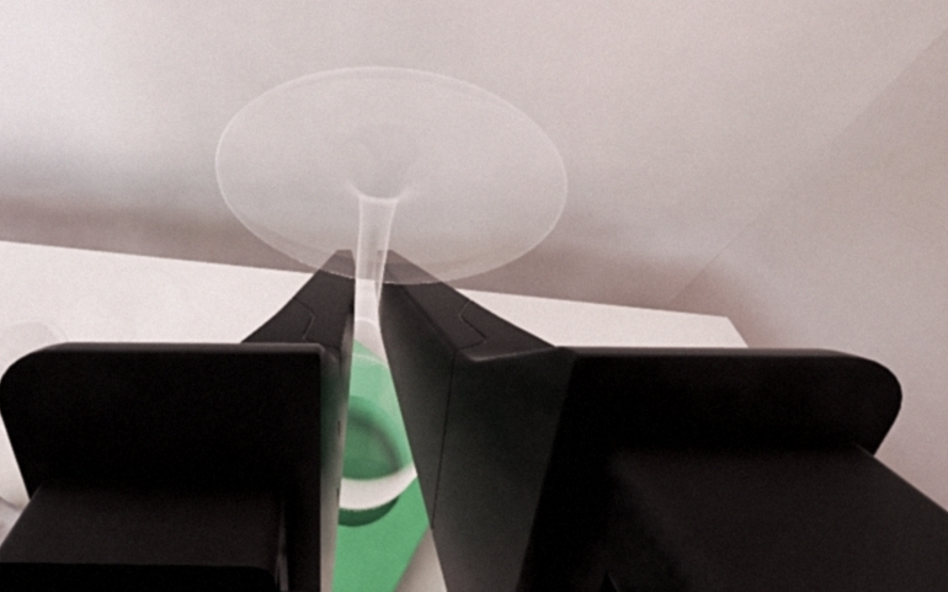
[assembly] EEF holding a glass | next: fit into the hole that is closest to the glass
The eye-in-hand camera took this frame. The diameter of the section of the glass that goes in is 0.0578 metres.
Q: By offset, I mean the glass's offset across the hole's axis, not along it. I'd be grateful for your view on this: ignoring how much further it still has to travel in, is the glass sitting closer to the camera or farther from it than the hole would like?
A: closer
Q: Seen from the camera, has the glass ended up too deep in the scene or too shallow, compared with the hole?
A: Too shallow
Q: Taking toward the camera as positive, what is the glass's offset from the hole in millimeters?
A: 9.6 mm
